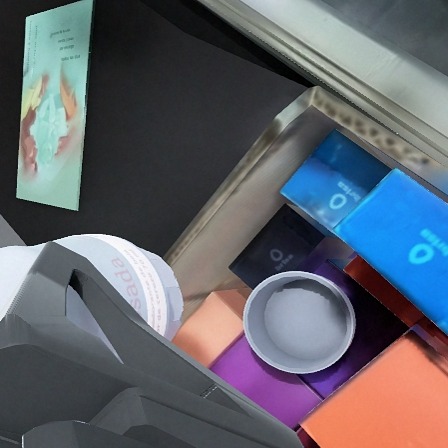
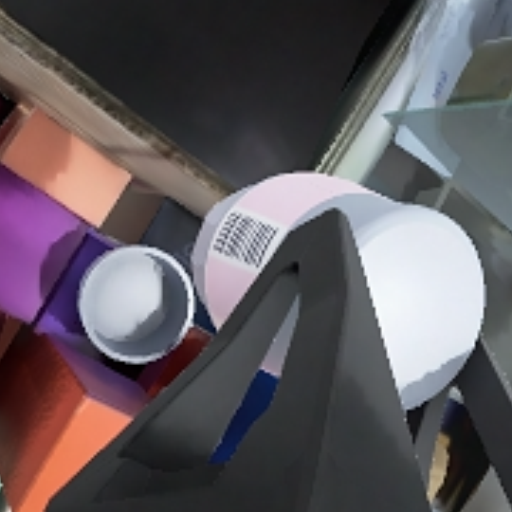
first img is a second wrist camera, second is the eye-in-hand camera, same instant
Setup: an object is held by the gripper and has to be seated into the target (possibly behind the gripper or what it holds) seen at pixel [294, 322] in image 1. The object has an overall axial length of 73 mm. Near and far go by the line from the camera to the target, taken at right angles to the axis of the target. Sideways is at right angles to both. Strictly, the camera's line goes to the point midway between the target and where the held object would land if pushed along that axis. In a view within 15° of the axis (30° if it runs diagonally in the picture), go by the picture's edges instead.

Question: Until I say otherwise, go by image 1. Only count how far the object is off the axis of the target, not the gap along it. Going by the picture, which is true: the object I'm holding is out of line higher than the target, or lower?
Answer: higher
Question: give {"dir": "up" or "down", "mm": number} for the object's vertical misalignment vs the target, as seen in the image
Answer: {"dir": "up", "mm": 23}
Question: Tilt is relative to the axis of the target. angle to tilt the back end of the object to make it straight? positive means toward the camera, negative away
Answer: -2°
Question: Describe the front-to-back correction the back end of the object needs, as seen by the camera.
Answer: Leaning away from the camera
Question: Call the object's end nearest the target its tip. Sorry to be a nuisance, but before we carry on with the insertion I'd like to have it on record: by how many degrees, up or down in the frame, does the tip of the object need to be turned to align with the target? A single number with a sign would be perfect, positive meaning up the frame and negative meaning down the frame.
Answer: -2°
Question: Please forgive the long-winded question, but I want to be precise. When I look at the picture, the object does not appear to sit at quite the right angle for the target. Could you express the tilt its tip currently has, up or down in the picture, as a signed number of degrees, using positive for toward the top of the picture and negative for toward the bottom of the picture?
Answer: +2°
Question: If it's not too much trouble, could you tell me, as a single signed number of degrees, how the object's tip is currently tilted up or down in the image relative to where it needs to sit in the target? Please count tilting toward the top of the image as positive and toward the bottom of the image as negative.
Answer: +2°
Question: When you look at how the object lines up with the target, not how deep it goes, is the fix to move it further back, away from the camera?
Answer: No
